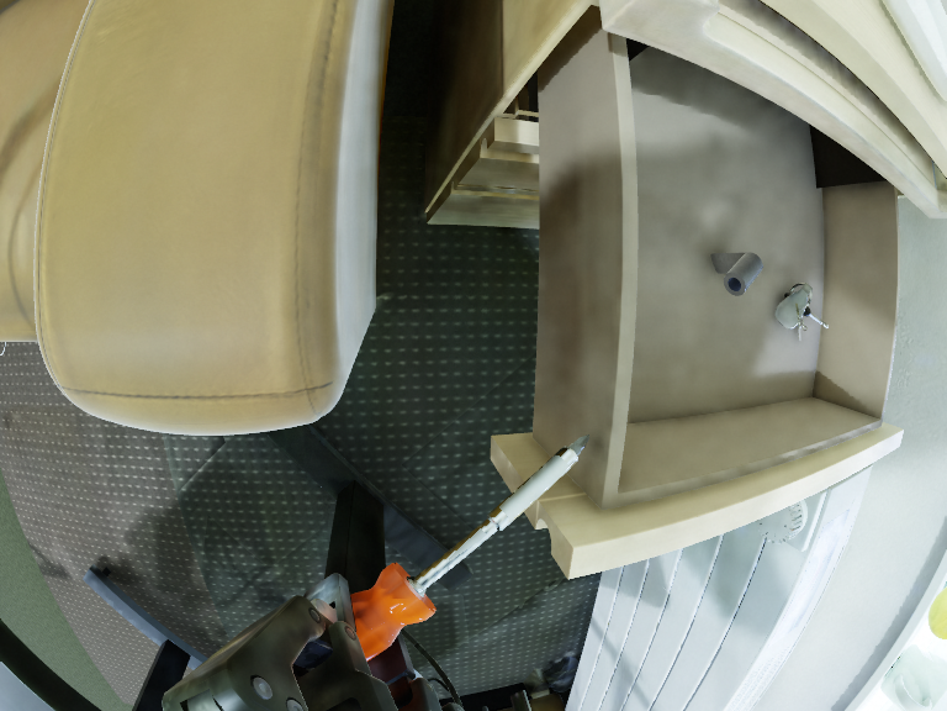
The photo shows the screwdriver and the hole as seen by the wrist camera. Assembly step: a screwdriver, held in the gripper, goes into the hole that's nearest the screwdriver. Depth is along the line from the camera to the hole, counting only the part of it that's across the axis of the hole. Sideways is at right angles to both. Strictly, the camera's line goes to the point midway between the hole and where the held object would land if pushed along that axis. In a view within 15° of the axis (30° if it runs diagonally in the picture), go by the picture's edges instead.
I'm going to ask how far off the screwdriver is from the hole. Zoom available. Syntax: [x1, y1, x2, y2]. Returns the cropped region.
[490, 250, 790, 550]
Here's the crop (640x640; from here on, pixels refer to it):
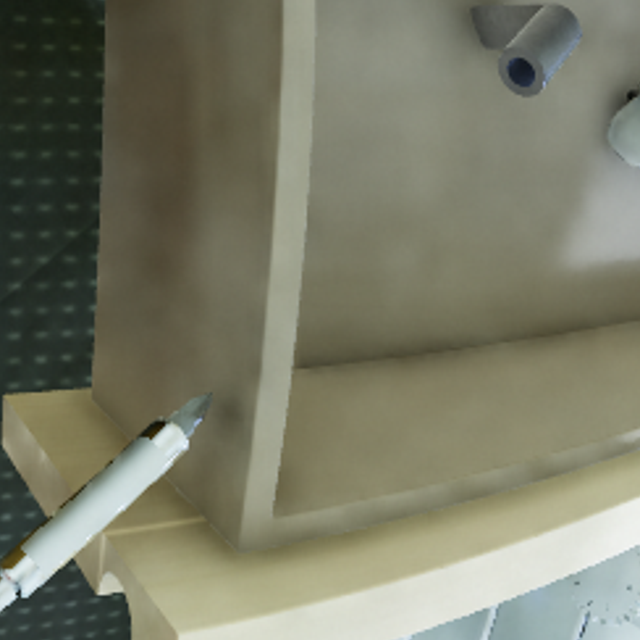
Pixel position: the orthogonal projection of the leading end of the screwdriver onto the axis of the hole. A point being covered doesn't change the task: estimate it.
(215,392)
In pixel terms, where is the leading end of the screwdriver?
(212,394)
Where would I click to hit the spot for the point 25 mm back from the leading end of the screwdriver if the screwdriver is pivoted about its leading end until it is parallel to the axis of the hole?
(131,468)
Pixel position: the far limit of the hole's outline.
(513,81)
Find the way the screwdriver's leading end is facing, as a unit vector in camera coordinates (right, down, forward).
[0.76, -0.57, 0.31]
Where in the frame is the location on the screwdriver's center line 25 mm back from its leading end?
(133,470)
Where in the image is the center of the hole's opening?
(521,72)
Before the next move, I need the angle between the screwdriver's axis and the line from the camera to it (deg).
67
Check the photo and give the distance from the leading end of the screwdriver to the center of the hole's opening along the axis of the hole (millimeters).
149.5
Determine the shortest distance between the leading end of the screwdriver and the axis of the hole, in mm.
2.0
